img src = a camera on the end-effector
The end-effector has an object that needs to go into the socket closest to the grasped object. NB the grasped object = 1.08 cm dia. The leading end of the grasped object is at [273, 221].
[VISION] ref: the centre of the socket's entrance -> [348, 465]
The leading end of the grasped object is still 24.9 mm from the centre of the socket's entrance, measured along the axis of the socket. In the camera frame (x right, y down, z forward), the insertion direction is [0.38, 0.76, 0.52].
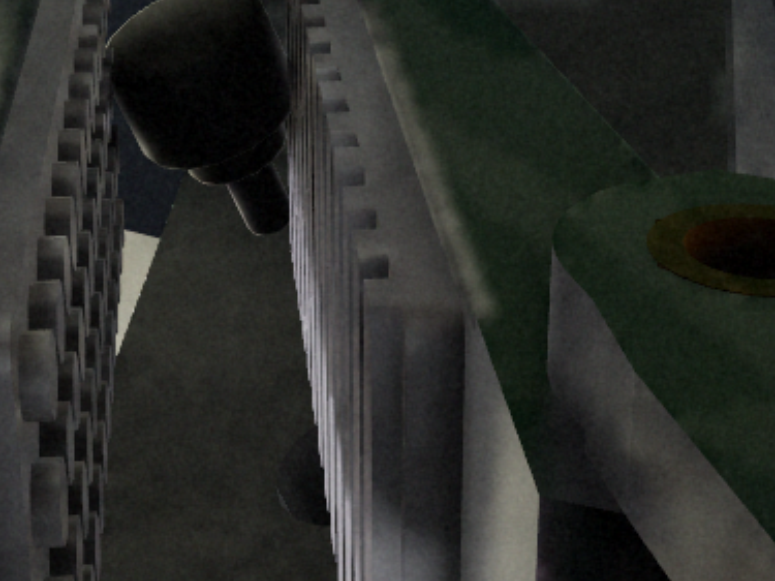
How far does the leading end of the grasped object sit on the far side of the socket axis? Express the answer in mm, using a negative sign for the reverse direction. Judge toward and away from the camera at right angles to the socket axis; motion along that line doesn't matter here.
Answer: -2.9

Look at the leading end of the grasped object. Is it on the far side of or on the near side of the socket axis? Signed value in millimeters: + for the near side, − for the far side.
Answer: 2.9

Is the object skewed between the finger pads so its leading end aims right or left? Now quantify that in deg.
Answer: Right, 21°
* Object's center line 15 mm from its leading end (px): [184, 42]
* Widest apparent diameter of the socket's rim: 154 px
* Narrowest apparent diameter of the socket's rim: 105 px
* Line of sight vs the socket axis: 48°
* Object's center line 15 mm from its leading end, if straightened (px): [185, 40]
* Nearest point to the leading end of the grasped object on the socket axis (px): [225, 218]
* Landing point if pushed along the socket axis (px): [394, 472]
